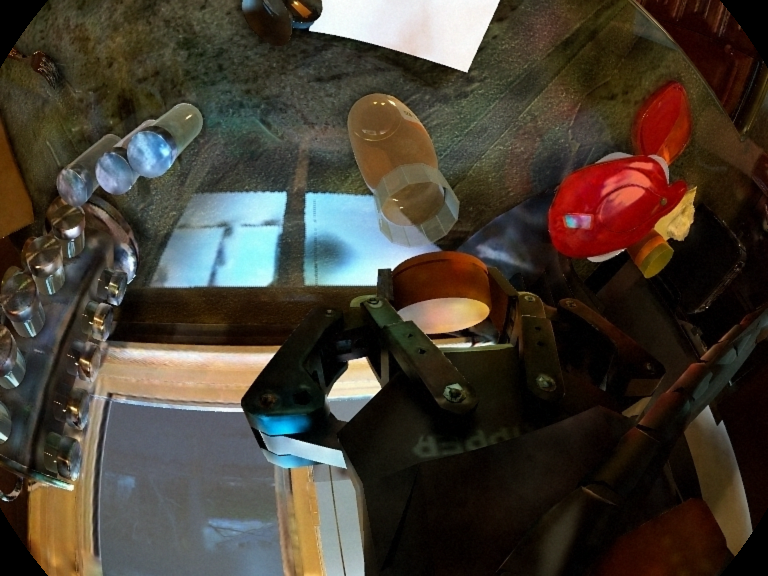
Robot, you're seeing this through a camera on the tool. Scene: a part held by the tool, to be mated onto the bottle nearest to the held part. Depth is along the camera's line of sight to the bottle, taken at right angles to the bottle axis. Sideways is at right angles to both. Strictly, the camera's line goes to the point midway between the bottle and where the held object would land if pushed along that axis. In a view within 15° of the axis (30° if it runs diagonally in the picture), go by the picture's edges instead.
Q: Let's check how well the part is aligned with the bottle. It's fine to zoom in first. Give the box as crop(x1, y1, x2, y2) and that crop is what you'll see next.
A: crop(330, 130, 530, 330)
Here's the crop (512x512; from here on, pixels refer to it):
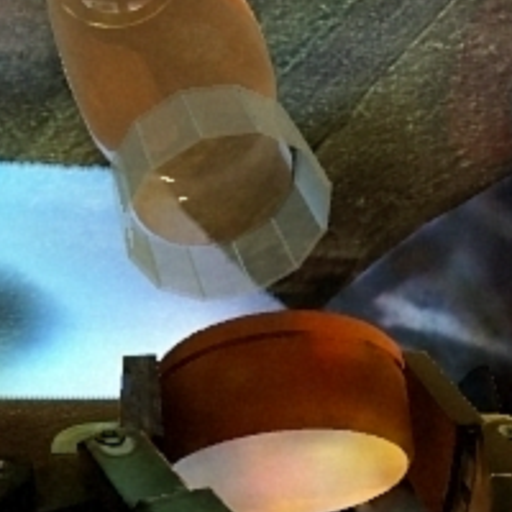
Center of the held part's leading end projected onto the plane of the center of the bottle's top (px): (240,286)

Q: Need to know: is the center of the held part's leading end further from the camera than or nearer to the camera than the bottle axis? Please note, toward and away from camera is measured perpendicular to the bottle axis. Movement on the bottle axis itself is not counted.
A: Further

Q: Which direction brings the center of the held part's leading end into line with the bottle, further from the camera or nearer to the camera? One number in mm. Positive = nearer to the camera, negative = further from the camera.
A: +20.0

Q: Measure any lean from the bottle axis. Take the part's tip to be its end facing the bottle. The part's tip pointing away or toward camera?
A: toward

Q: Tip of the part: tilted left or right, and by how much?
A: Right by 13.2°

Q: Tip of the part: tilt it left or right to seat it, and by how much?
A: Left by 13.2°
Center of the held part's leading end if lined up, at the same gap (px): (269,311)
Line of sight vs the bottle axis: 39.4 degrees
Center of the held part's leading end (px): (276,378)
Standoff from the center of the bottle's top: 29.9 mm
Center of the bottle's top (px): (230,220)
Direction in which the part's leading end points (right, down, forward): [-0.01, -0.88, 0.47]
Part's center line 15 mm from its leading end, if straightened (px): (297,432)
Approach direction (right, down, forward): [-0.17, -0.75, 0.64]
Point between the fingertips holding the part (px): (271,386)
